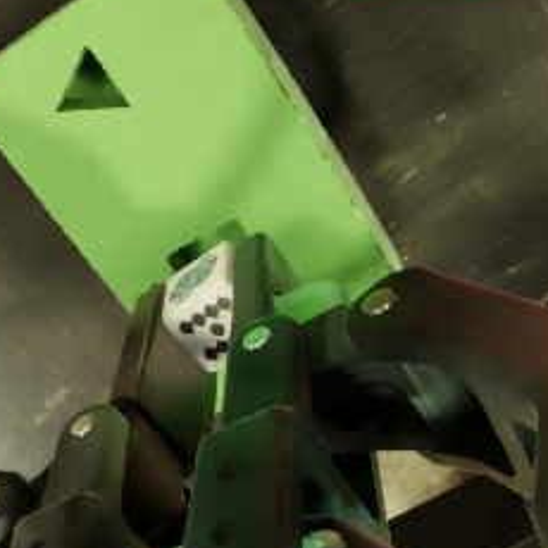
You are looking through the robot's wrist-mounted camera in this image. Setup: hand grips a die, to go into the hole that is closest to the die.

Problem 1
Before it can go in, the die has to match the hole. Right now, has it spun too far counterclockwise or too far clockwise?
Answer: counterclockwise

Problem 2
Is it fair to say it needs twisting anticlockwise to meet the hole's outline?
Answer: No

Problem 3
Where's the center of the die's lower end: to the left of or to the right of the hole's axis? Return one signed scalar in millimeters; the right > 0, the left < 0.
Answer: 0

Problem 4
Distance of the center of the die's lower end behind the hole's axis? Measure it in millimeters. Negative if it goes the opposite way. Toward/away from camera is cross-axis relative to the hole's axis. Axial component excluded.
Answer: -3

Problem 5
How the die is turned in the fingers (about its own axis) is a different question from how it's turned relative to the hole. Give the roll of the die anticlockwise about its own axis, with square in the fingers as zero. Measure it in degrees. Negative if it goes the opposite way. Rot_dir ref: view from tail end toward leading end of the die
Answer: 6

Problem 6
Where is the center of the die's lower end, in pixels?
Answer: (219, 285)

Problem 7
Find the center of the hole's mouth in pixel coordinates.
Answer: (222, 269)

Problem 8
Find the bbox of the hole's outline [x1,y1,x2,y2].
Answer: [163, 217, 280, 318]

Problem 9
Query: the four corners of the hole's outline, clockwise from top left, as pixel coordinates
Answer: (163, 257), (236, 217), (280, 281), (209, 318)

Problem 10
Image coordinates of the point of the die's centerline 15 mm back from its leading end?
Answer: (218, 325)

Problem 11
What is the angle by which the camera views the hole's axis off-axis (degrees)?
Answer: 29°

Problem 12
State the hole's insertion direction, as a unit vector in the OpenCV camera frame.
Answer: [0.05, -0.53, 0.84]

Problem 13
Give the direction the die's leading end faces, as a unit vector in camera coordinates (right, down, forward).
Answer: [0.05, -0.54, 0.84]

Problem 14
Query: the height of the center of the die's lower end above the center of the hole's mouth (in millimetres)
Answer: 11 mm

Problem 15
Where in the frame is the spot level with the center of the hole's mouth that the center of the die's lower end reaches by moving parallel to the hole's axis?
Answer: (221, 259)

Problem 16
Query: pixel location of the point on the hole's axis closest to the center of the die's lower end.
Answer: (220, 296)
